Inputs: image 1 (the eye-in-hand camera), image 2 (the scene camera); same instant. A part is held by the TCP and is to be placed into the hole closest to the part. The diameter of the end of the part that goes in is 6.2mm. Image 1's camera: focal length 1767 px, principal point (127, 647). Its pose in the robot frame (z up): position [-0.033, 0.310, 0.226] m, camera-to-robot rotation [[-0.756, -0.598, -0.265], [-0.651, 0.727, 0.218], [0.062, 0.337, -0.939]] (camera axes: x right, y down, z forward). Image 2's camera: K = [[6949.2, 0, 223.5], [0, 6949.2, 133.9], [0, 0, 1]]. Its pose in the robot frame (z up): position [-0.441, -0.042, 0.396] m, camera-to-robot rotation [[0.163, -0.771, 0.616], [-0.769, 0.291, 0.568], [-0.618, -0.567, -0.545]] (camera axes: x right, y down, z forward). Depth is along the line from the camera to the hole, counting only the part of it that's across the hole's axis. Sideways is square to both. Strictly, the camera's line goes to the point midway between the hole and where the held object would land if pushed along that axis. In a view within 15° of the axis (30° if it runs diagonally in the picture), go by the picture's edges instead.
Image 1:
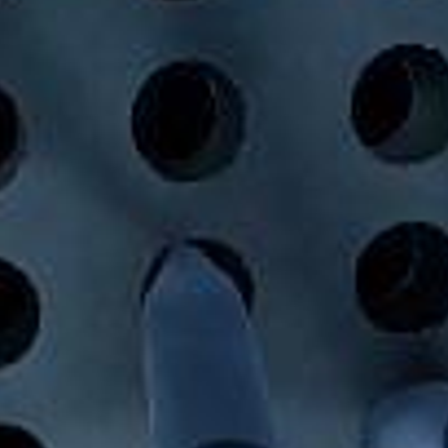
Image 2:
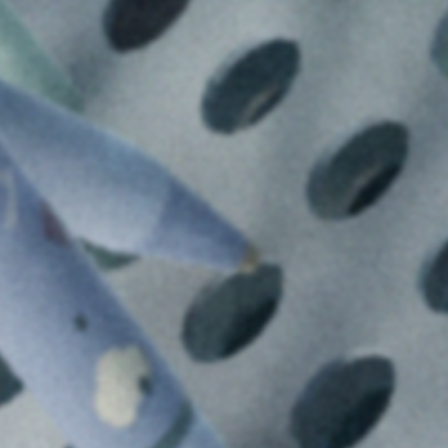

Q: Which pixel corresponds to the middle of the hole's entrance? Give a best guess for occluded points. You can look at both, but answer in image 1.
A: (198, 296)
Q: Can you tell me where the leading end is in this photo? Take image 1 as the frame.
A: (182, 252)
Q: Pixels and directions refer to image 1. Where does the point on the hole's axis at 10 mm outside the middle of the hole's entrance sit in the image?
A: (208, 312)
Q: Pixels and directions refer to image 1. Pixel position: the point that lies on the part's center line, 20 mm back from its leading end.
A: (197, 336)
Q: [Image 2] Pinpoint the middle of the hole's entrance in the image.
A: (232, 309)
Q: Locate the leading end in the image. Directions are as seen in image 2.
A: (254, 260)
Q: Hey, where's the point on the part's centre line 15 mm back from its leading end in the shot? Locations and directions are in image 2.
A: (124, 199)
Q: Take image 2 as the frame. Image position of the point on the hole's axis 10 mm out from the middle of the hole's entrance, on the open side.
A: (164, 247)
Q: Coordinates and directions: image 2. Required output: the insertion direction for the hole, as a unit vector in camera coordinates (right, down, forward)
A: [0.62, 0.57, 0.55]
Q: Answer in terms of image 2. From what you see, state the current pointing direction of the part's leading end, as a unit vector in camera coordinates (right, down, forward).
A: [0.78, 0.37, 0.51]
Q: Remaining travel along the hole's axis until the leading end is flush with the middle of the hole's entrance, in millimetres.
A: 1 mm
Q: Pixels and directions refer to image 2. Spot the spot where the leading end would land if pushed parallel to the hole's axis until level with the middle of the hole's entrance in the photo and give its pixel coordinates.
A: (259, 265)
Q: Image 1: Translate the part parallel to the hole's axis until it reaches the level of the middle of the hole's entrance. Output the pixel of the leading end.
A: (182, 251)
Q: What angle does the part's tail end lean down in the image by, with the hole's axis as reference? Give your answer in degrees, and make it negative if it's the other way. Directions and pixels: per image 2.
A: 14
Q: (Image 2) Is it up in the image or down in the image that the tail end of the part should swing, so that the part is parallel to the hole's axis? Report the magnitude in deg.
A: 14 degrees up
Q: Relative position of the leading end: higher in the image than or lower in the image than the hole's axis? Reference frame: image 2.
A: Higher
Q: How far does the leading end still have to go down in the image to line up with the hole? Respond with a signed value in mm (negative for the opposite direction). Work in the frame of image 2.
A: 5
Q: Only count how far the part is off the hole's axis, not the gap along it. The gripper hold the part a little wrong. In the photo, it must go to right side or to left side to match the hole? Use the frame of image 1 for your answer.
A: Right side
